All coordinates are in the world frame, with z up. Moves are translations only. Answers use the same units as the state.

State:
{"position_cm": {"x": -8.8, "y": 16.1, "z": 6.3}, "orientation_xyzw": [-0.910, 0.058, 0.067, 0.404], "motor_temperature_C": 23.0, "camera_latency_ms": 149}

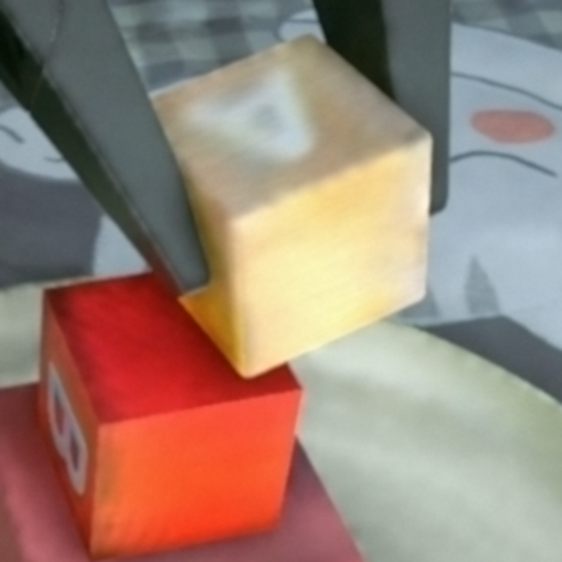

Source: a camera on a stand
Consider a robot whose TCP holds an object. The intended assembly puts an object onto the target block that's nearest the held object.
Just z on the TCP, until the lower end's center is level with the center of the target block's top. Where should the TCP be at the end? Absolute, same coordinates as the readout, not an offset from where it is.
{"x": -8.8, "y": 16.1, "z": 5.6}

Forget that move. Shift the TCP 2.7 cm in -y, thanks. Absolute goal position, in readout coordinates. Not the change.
{"x": -8.8, "y": 13.4, "z": 6.3}
